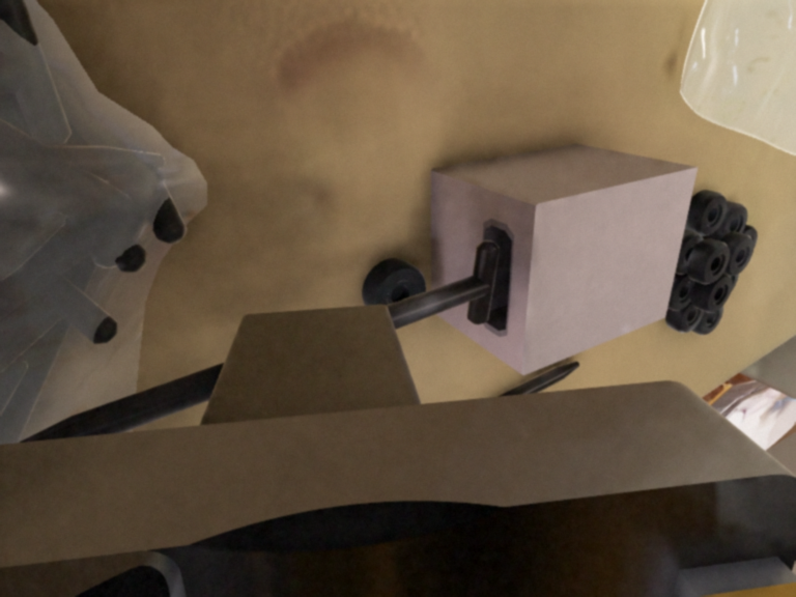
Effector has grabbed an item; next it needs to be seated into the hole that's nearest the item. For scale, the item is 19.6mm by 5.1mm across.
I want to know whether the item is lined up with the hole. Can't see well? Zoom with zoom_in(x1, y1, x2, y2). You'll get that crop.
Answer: zoom_in(370, 180, 580, 390)
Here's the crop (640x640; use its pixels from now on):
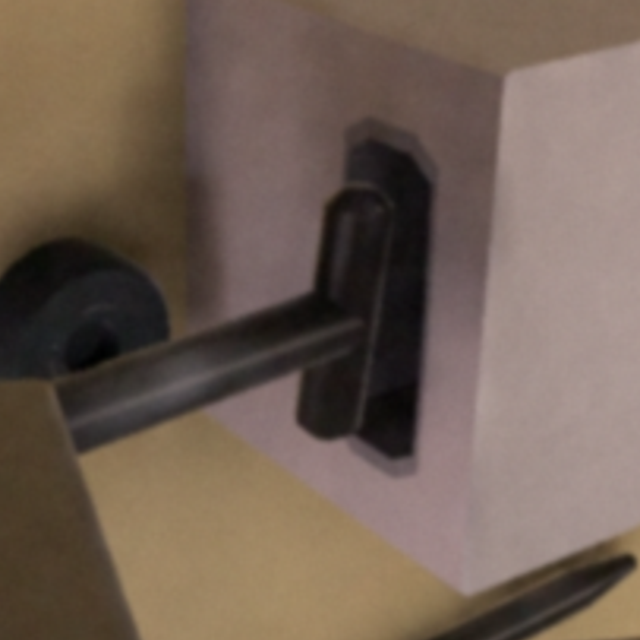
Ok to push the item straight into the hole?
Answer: Not yet. Tilt the item's tail end 3° toward the top of the picture and 6° further from the camera, pivoting on its leading end. Roll it 6° anticlockwise, as seen from its tail end. Then push it straight in.
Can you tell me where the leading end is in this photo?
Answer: (365, 308)
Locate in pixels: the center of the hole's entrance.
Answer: (381, 303)
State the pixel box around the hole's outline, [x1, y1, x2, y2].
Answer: [335, 128, 434, 474]
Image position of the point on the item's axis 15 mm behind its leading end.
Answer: (206, 366)
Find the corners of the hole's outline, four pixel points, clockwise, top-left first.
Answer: (348, 128), (434, 164), (413, 474), (335, 423)
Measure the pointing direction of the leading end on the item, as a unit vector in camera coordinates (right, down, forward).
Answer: [0.80, -0.27, 0.54]
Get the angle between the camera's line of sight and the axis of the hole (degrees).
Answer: 54
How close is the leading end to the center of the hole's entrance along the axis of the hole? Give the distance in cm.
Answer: 0.11 cm
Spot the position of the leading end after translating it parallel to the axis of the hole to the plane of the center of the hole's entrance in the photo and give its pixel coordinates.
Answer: (378, 304)
